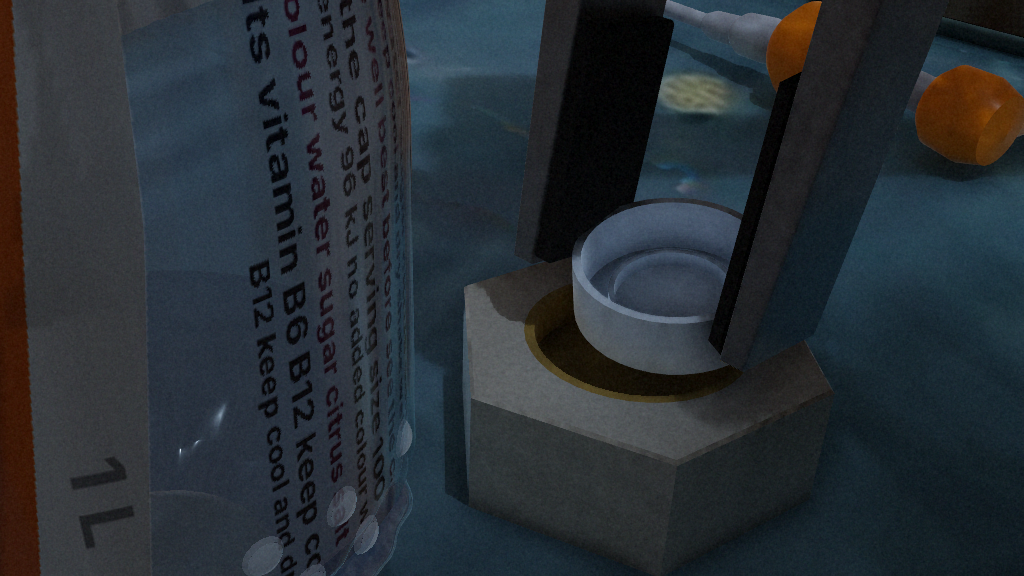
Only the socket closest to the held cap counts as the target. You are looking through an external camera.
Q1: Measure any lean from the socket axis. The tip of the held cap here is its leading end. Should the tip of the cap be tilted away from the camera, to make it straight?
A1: No
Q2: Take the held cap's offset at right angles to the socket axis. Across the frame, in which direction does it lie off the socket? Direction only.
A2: right
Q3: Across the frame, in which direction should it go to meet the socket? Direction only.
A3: left
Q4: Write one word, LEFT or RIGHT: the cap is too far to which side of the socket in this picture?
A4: RIGHT
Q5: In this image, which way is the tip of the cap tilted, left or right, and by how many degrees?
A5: Right, 4 degrees
